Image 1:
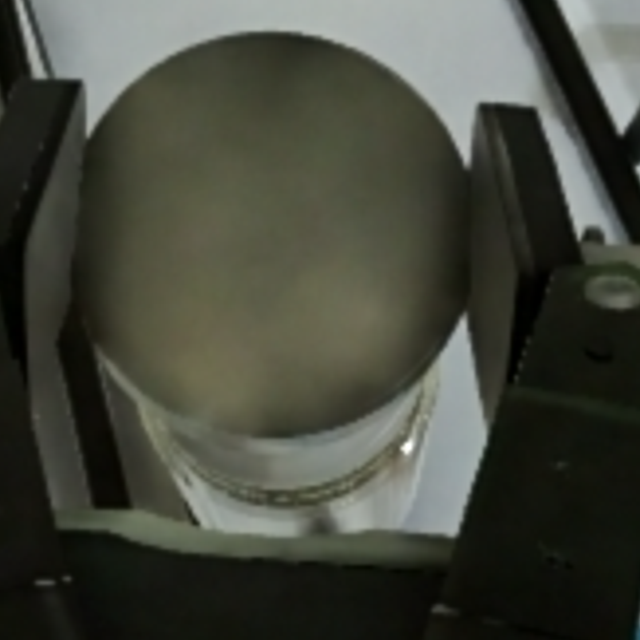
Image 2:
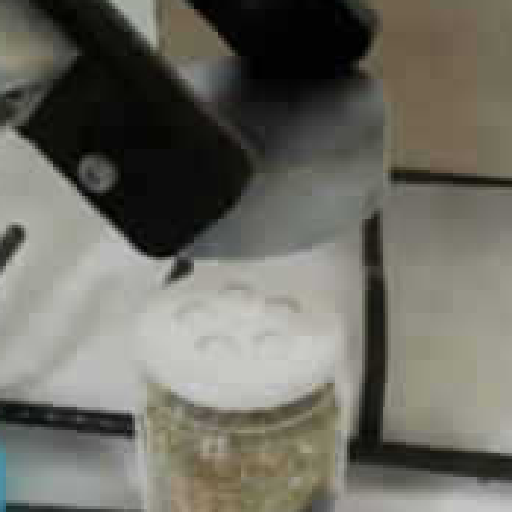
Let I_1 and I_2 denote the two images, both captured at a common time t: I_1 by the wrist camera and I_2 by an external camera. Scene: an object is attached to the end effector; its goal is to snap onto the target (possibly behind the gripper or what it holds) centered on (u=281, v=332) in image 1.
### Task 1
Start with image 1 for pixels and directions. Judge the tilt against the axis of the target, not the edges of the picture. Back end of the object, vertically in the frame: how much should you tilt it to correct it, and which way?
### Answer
4°, up
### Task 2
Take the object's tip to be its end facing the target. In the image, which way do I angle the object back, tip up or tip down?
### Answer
Tip down
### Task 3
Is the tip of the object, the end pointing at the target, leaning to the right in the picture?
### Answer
No
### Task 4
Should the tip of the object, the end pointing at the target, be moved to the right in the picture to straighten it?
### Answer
Yes
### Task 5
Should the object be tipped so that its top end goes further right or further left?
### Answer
left
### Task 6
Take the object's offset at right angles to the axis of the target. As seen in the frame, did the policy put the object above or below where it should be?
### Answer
Above
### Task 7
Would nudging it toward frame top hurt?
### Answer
Yes
